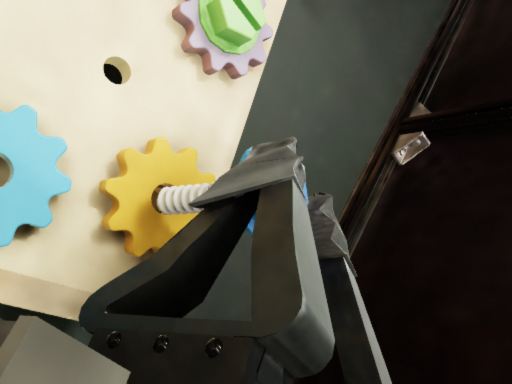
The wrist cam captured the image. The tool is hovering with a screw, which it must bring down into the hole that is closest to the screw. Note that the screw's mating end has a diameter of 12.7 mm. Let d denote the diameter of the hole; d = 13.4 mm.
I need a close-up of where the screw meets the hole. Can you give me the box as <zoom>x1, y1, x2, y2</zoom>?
<zoom>120, 150, 220, 250</zoom>
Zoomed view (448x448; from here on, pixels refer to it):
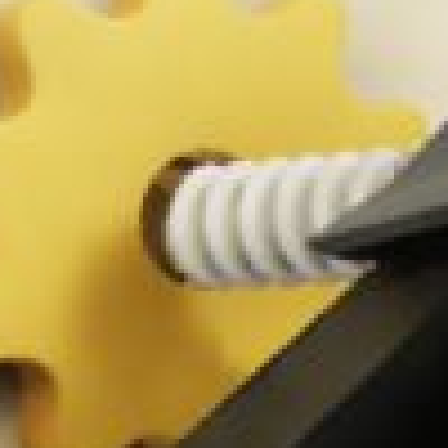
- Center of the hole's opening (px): (206, 219)
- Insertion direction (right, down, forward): [-0.59, 0.03, 0.81]
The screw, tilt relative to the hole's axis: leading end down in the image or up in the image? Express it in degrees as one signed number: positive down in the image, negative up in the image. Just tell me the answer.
2
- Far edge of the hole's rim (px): (270, 217)
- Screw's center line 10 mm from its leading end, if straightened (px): (247, 220)
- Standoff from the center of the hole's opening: 7.1 mm
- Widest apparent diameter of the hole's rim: 139 px
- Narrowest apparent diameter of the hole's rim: 128 px
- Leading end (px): (199, 222)
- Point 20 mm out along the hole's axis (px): (302, 216)
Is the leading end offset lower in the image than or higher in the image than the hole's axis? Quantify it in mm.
Lower, 0.2 mm
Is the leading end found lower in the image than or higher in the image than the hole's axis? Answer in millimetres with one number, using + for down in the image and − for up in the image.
0.2
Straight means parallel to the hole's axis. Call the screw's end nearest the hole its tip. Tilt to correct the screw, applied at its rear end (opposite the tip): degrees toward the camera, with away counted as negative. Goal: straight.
23°
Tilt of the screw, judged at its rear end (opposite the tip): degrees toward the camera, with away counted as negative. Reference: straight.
-23°
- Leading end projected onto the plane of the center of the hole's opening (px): (168, 223)
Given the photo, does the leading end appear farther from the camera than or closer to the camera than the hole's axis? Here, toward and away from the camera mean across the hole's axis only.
Closer
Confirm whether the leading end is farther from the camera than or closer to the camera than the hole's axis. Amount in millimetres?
Closer, 4.0 mm
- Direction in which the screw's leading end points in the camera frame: [-0.86, 0.07, 0.50]
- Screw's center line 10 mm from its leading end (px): (283, 216)
